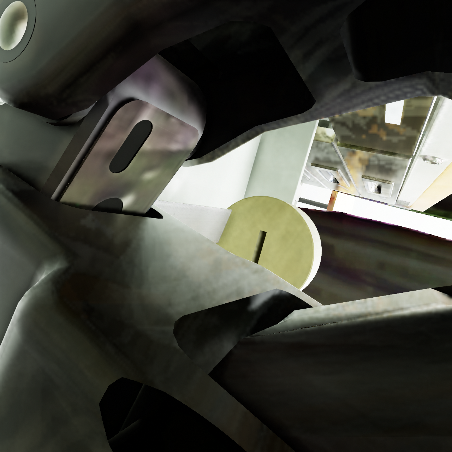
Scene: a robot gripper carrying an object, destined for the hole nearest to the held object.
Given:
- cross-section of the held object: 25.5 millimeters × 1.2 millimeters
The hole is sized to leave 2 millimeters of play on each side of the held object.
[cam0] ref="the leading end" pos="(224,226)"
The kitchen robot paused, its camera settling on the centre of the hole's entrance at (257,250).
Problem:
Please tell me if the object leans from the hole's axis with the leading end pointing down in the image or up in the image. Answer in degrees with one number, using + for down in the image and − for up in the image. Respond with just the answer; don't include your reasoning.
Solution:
-2.0
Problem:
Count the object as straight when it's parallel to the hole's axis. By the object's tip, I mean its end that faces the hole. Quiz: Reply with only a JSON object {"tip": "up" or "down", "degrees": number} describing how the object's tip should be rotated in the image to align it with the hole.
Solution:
{"tip": "down", "degrees": 2.0}
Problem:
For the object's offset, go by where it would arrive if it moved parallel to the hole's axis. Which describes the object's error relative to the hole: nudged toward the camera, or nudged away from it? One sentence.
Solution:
It's nudged away from the camera.
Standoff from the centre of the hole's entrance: 0.014 m
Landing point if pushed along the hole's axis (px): (232,226)
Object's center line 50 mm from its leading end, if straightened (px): (188,223)
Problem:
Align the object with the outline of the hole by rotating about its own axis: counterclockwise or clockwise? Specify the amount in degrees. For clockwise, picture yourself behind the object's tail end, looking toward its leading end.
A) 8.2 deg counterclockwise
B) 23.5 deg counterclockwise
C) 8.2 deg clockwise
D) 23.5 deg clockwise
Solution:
A
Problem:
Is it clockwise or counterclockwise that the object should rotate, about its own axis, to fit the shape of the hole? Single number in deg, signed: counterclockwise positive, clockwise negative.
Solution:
8.2
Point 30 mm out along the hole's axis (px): (242,252)
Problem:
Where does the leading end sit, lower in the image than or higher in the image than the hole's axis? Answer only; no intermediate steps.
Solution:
Higher
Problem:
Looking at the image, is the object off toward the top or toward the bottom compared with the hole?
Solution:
It's off toward the top of the image.
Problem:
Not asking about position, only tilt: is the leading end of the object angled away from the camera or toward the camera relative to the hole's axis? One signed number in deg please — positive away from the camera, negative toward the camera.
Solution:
4.3
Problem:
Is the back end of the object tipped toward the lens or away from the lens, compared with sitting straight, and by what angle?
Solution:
Toward the lens, 4.3°
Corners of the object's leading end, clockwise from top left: (230,209), (232,209), (218,242), (216,242)
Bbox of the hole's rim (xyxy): [248, 230, 266, 271]
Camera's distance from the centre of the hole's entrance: 24.7 cm
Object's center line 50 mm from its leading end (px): (194,226)
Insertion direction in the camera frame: [0.41, 0.03, 0.91]
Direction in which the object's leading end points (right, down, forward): [0.34, 0.00, 0.94]
